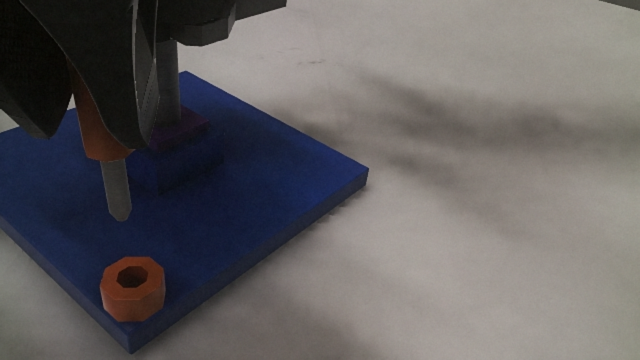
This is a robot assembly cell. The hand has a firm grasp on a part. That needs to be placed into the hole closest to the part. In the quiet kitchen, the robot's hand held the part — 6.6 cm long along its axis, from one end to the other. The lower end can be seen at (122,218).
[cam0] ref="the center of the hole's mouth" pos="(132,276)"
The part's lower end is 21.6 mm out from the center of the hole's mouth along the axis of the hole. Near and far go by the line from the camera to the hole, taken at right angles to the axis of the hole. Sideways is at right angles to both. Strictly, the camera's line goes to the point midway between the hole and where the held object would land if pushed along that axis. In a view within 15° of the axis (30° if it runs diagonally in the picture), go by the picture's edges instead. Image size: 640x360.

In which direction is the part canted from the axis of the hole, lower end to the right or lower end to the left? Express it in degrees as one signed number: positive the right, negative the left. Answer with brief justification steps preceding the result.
Lower end at (122,218)
30 mm back along its center line: (109,143)
If it were straight, that would be at (111,142)
The difference has a component of 1.7 px to the left
At about 3.61 px/mm, that's 1.7 / 3.61 = 0.5 mm
Its rear end leans asin(0.5 / 30) = 1° that way, so its lower end points to the right
=> 1
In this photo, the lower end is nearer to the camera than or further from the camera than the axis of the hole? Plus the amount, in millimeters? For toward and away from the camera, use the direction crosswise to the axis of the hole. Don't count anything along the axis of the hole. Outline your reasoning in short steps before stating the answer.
Lower end at (122,218), hole at (132,276)
Gap along the axis ≈ 21.6 mm
Pushed straight in, it lands at (128,264)
Its miss has a component of 12.8 px further from the camera
Scale that way ≈ 2.05 px/mm
Offset = 12.8 / 2.05 = 6.2 mm
=> further, 6.2 mm
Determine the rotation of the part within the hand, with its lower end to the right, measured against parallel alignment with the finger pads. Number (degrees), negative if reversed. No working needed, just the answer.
0
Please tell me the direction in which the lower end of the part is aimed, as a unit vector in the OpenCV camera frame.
[-0.10, 0.79, 0.60]
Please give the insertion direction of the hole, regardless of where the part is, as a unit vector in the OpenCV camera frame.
[-0.12, 0.80, 0.59]
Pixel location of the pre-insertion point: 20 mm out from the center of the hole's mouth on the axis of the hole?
(126,234)
